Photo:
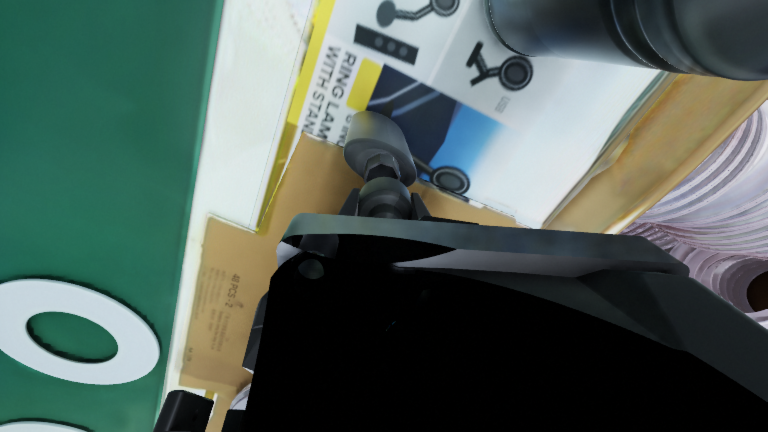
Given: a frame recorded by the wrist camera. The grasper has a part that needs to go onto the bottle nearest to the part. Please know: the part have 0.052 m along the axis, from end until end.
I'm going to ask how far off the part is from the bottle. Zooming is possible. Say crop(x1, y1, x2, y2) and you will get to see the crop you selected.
crop(330, 140, 430, 240)
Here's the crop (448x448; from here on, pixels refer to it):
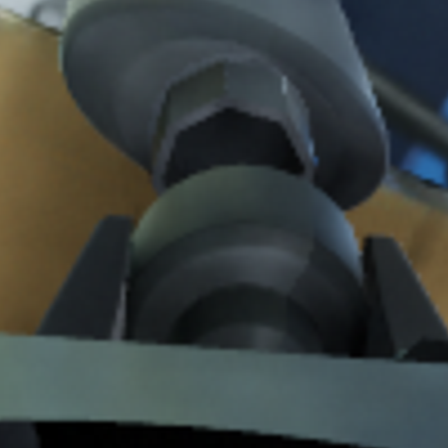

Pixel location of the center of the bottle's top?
(233, 175)

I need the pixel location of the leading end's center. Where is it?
(243, 272)

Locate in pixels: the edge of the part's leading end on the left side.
(127, 280)

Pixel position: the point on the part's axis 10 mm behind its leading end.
(244, 315)

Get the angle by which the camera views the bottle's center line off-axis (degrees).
23.6

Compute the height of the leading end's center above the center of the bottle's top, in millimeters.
24

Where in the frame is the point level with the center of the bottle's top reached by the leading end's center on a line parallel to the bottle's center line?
(236, 185)

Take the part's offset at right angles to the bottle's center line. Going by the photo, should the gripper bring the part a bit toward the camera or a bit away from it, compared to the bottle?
A bit toward the camera, 2 mm.

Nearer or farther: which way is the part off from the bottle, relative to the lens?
Farther

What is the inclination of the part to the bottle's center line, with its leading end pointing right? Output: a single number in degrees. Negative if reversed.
1.8
